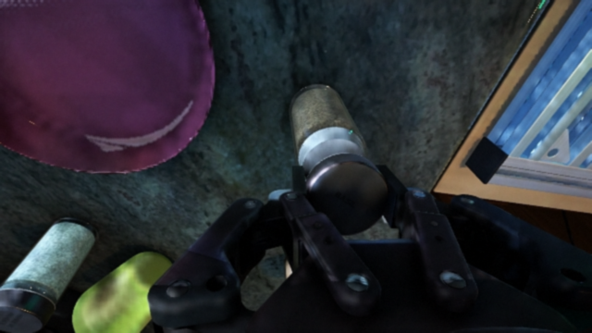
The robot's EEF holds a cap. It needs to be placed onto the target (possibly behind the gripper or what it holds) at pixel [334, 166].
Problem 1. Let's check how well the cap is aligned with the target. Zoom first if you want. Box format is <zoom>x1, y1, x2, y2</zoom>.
<zoom>270, 110, 420, 260</zoom>
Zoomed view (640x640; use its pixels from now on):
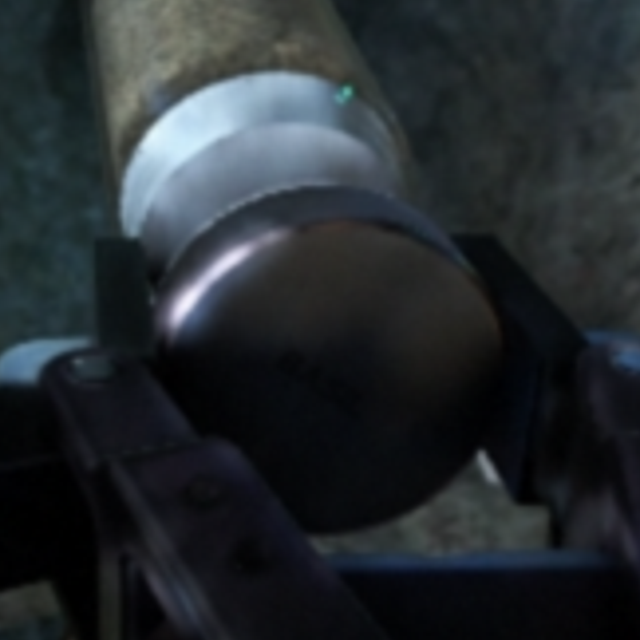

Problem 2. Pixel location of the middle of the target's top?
(275, 242)

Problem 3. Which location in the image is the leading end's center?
(310, 340)

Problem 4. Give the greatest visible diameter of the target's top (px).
293 px

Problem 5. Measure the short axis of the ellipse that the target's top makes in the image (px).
231 px

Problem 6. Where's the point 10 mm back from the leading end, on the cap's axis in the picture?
(328, 374)

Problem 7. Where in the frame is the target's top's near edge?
(237, 122)

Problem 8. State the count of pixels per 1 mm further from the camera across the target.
5.8

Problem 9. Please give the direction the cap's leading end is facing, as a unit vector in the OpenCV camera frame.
[-0.07, -0.35, 0.93]

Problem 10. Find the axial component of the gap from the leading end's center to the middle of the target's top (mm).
11.3 mm

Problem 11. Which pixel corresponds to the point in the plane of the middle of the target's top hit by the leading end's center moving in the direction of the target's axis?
(293, 287)

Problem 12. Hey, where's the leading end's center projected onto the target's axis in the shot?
(291, 294)

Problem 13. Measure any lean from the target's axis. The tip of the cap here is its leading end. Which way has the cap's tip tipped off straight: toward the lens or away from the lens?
Away from the lens, by 14°.

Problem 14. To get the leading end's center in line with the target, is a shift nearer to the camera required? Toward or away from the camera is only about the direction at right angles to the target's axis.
yes

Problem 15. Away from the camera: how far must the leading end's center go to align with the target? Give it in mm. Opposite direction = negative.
-8.7

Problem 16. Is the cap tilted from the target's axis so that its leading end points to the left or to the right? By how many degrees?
left, 5°

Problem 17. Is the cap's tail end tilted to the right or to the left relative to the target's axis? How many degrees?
right, 5°

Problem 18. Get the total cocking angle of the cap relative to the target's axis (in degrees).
15°
